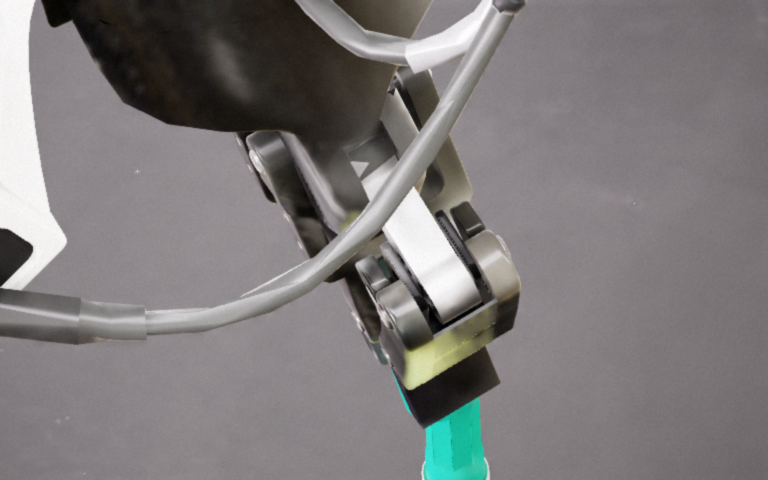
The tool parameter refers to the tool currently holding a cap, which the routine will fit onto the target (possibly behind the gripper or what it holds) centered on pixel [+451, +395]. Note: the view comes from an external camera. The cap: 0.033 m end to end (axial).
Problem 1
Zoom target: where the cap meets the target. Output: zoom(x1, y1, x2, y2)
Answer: zoom(390, 350, 510, 470)
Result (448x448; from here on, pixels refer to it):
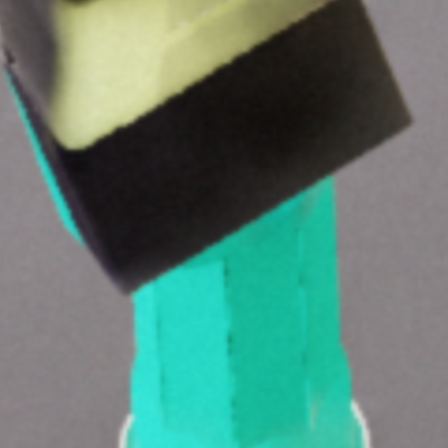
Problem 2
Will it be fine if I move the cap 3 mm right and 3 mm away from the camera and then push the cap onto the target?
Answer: Not yet. Tilt the cap's back end 12° right, pivoting on its bottom. Then make that move, and guide it straight on.
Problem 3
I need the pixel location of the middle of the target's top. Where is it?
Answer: [229, 169]
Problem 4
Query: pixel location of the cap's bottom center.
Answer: [187, 161]
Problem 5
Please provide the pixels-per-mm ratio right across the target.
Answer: 15.9
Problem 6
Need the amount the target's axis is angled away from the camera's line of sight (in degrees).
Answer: 36°
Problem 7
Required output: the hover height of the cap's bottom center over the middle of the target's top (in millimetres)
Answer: 5 mm
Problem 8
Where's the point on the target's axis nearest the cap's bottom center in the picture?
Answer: [226, 124]
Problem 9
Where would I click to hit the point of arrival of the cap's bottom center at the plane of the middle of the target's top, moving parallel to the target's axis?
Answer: [190, 206]
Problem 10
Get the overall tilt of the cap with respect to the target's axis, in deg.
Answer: 12°
